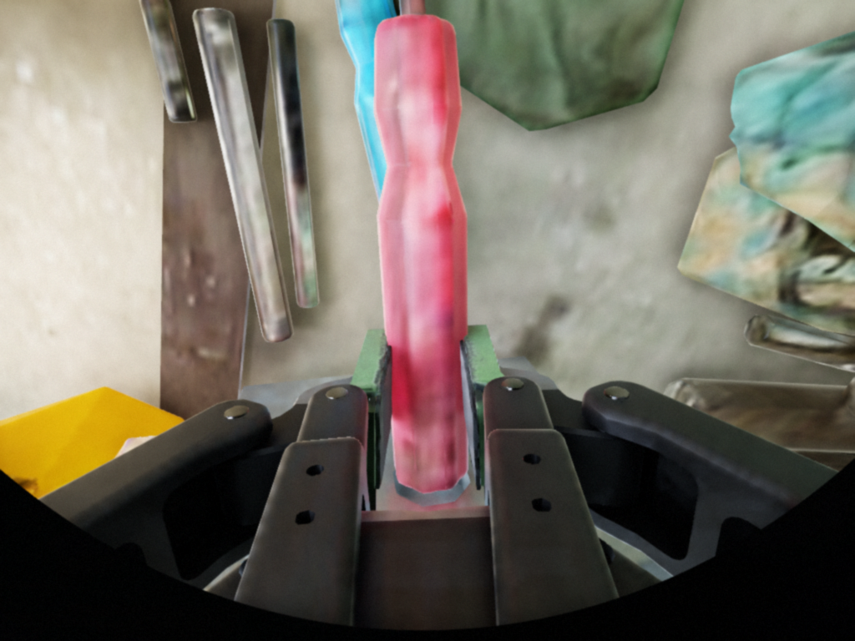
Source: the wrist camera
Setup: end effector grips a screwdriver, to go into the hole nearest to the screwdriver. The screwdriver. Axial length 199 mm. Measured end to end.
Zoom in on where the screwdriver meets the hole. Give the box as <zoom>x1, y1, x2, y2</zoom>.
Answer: <zoom>240, 190, 620, 570</zoom>
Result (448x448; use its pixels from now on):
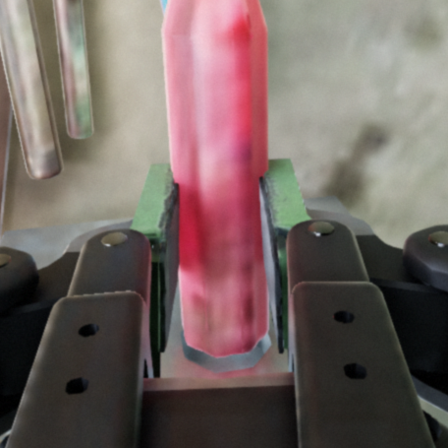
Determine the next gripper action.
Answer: Tilt the screwdriver's back end 3.7° closer to the camera, pivoting on its leading end. Shift the screwdriver 1.6 mm farther from the camera. Then push it straight in.
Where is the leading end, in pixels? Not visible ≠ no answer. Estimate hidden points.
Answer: (225, 333)
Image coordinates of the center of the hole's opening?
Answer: (225, 338)
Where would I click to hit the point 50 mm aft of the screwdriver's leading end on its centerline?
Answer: (216, 159)
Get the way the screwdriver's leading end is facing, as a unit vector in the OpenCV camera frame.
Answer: [0.04, 0.94, 0.33]
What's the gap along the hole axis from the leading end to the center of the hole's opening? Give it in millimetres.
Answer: 3.1 mm
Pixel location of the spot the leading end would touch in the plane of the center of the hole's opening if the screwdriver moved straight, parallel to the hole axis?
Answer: (225, 342)
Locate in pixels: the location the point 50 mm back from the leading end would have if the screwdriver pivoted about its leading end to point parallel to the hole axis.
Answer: (221, 164)
